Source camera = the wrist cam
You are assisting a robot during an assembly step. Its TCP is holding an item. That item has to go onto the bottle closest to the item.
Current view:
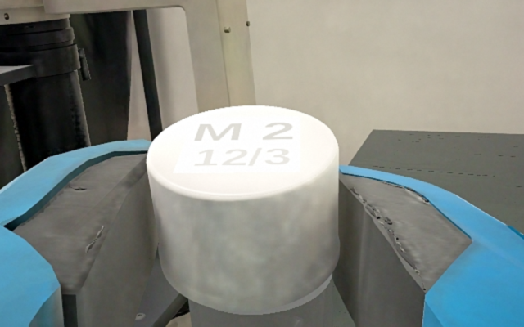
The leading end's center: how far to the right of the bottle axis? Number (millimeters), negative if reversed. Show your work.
Leading end at (250, 245), bottle at (258, 271)
Gap along the axis ≈ 8.2 mm
Pushed straight on, it lands at (252, 275)
Its miss has a component of 6.9 px left
Scale that way ≈ 4.19 px/mm
Offset = 6.9 / 4.19 = 1.6 mm
Answer: -1.6
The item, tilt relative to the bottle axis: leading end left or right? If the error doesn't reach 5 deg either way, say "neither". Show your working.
Leading end at (250, 245)
20 mm back along its center line: (244, 171)
If it were straight, that would be at (243, 164)
The difference has a component of 0.2 px right
At about 4.62 px/mm, that's 0.2 / 4.62 = 0.0 mm
Its top leans asin(0.0 / 20) = 0° that way
Answer: neither
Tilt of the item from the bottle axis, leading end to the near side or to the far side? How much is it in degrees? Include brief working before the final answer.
If it were straight, the item would be seen about 62° from end-on
It's seen about 51° from end-on
Its top leans 62 - 51 = 11° to the near side, so its leading end points to the far side
Answer: 11 deg to the far side
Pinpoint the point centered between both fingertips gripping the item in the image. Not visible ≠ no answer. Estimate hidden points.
(249, 198)
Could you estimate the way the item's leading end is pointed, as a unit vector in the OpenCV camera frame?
[0.05, 0.86, 0.51]
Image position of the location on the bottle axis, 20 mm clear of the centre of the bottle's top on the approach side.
(253, 194)
